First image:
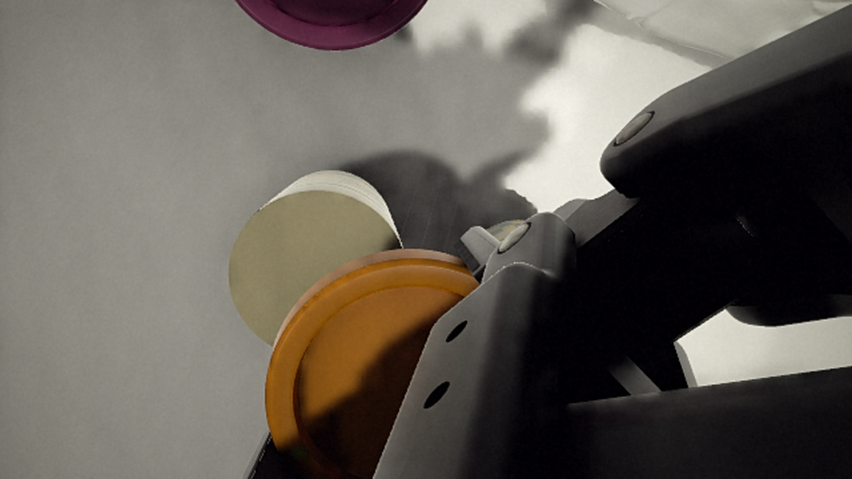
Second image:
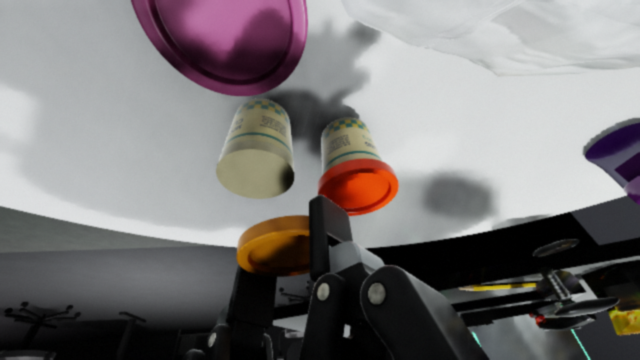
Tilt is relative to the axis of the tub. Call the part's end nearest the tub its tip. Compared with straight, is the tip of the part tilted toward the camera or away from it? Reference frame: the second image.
The tip is tilted 1.9° away from the camera.
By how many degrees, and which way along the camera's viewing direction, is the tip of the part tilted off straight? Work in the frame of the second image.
1.9° away from the camera
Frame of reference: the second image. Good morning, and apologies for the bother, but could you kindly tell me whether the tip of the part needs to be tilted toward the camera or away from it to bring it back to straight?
Toward
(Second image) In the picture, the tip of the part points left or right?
left
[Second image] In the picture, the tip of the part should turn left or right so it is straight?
right
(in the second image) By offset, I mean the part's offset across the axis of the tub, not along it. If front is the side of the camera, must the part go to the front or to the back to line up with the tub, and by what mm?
To the front, 5 mm.
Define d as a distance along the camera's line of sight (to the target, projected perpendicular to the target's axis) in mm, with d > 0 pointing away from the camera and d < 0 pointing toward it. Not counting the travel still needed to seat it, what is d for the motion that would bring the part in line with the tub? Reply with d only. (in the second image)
-5
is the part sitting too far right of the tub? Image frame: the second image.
yes
